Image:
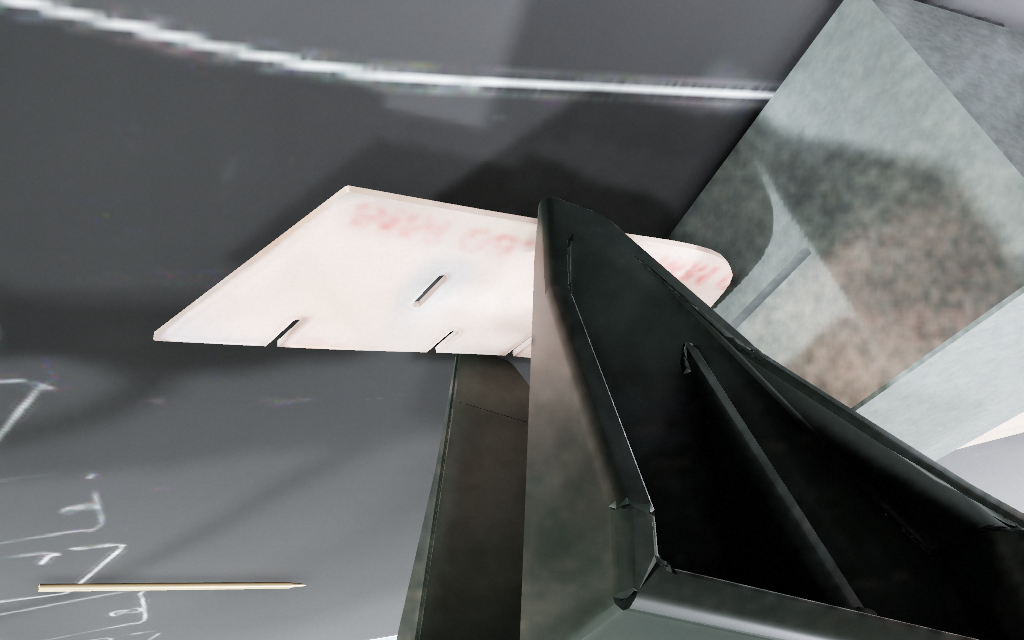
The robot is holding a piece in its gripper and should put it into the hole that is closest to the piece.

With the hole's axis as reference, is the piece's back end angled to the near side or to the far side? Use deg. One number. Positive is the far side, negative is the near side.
0
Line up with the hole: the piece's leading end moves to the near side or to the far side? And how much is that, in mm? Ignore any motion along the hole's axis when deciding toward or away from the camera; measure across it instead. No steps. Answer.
0.0 mm
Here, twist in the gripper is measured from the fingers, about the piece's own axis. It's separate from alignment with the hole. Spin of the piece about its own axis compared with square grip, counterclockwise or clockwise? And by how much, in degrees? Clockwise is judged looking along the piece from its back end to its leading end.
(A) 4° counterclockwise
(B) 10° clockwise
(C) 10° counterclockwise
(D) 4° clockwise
D
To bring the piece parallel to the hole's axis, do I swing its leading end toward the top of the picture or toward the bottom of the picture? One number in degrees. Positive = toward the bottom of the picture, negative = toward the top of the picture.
0
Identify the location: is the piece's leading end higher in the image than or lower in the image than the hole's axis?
lower
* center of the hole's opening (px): (748, 310)
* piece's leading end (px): (702, 312)
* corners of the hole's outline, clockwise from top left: (806, 244), (811, 253), (700, 364), (697, 356)
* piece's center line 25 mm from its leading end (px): (604, 307)
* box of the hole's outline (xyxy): [697, 244, 811, 364]
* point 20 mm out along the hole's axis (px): (675, 306)
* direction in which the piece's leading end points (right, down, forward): [0.92, 0.04, 0.39]
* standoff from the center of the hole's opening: 12.6 mm
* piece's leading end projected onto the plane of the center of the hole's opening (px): (748, 314)
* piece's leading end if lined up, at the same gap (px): (703, 308)
